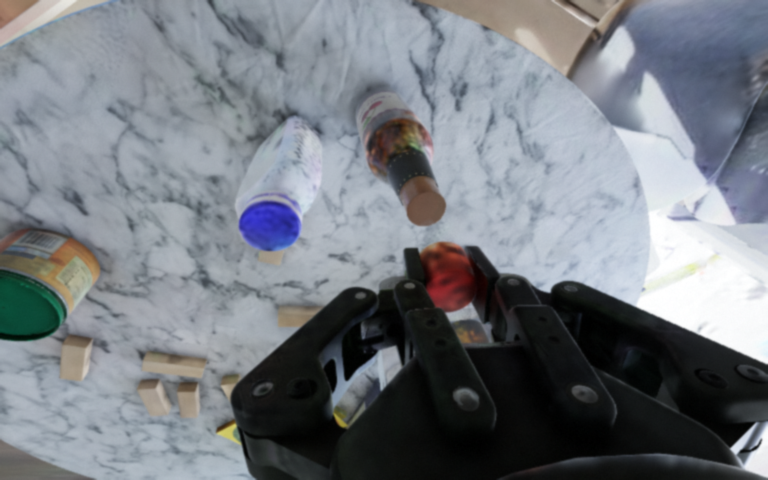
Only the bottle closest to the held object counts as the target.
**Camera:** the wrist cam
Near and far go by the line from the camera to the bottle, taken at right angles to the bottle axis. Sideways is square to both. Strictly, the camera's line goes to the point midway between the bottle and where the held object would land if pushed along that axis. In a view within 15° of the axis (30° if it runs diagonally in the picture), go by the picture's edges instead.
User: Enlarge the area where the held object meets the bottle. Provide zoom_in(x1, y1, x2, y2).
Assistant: zoom_in(350, 170, 520, 340)
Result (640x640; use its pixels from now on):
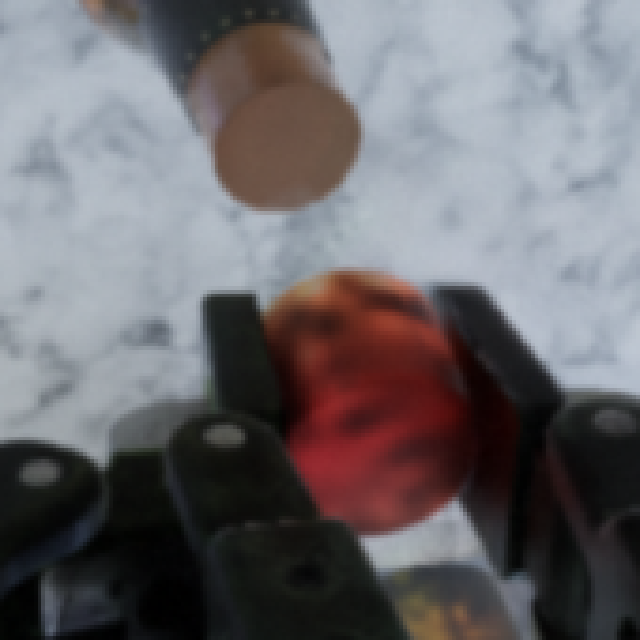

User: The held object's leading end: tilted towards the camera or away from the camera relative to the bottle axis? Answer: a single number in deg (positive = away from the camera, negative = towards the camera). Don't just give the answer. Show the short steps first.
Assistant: Leading end at (342, 351)
20 mm back along its center line: (374, 455)
If it were straight, that would be at (390, 460)
The difference has a component of 10.4 px towards the camera
At about 5.79 px/mm, that's 10.4 / 5.79 = 1.8 mm
Its tail end leans asin(1.8 / 20) = 5° that way, so its leading end points away from the camera
Answer: 5

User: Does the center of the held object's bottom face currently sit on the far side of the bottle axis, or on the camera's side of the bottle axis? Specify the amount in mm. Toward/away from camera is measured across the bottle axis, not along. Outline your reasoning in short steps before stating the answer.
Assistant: Leading end at (342, 351), bottle at (288, 149)
Gap along the axis ≈ 26.0 mm
Pushed straight on, it lands at (293, 237)
Its miss has a component of 81.5 px away from the camera
Scale that way ≈ 5.64 px/mm
Offset = 81.5 / 5.64 = 14.5 mm
Answer: far side, 14.5 mm

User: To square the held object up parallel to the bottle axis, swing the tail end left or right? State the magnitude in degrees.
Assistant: right, 4°
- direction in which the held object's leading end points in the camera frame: [-0.04, -0.55, 0.84]
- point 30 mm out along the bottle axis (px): (349, 278)
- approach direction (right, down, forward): [-0.14, -0.59, 0.80]
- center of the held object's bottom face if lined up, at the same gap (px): (340, 259)
